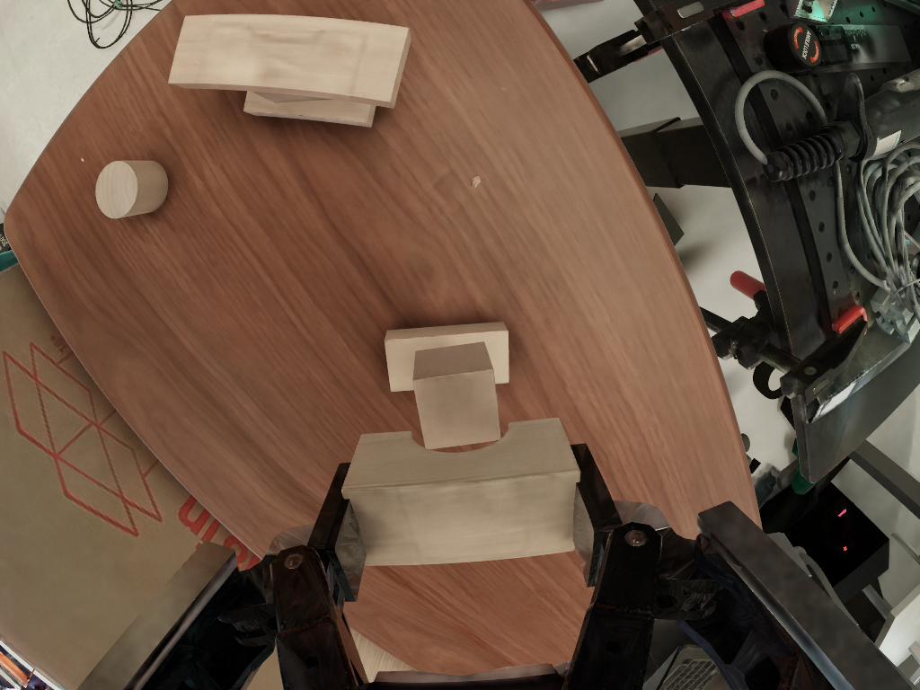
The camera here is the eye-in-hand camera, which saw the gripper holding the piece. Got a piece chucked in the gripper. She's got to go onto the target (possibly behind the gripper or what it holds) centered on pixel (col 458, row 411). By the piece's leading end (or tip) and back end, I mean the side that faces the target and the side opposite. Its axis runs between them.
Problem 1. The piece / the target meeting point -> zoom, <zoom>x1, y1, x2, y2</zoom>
<zoom>260, 250, 600, 590</zoom>
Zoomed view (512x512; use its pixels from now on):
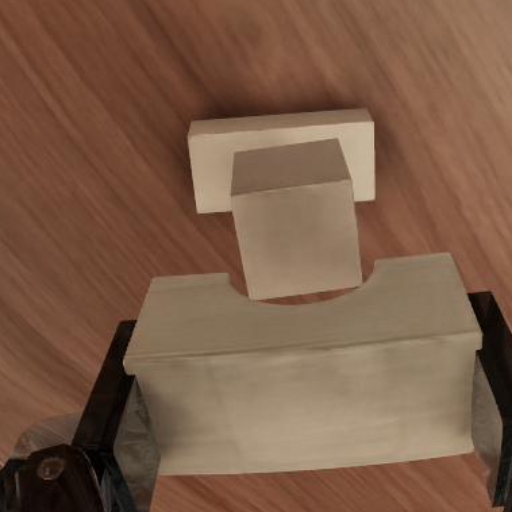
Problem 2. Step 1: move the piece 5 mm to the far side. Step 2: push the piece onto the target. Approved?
No. That move goes the wrong way. Swing the piece's back end 3° right, pivoting on its leading end. Move the piece 5 mm to the near side. Then guide it straight on.
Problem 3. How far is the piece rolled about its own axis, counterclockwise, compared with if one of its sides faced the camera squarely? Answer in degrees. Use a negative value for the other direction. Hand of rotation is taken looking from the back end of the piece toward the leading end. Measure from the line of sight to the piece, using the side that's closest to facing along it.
4
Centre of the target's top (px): (298, 243)
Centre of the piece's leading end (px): (306, 324)
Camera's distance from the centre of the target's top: 16.2 cm
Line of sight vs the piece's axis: 35°
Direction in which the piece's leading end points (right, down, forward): [0.00, -0.33, 0.94]
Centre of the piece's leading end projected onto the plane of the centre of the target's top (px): (299, 262)
